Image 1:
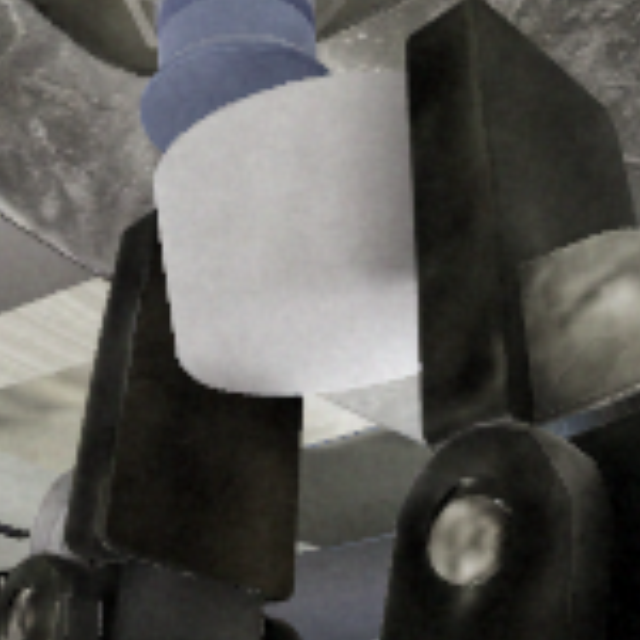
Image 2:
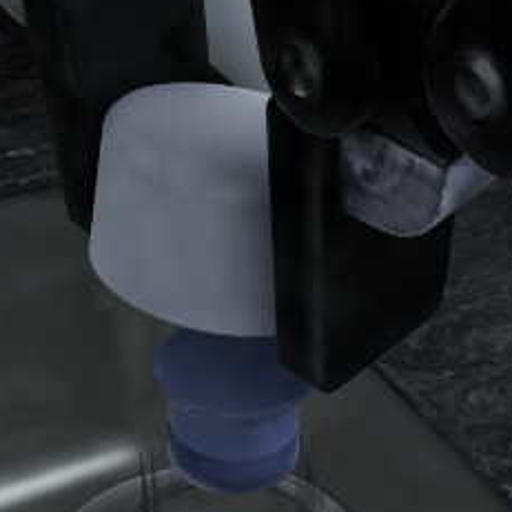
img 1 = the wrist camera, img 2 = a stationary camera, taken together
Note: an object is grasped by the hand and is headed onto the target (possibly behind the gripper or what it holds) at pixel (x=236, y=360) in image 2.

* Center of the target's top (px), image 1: (241, 117)
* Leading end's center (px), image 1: (325, 166)
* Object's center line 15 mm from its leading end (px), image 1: (358, 316)
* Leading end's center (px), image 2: (218, 267)
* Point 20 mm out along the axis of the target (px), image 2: (241, 220)
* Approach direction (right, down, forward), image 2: [-0.08, 0.73, 0.68]
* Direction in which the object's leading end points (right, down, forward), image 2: [-0.21, 0.76, 0.61]
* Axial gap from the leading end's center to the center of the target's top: 8.8 mm
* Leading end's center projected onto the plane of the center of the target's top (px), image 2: (217, 324)
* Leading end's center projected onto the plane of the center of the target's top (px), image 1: (315, 94)

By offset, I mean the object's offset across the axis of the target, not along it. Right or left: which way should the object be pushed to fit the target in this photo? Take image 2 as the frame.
It should be pushed to the right.

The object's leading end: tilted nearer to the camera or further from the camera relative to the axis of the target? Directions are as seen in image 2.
Nearer

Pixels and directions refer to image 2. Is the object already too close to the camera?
No

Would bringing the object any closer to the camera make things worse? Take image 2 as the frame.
No

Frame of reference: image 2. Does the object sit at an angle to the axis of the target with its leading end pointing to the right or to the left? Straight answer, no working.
Left

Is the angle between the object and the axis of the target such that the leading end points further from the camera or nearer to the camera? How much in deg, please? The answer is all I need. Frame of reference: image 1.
Nearer, 8°

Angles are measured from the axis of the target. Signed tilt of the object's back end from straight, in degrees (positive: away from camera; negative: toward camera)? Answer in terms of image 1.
+8°
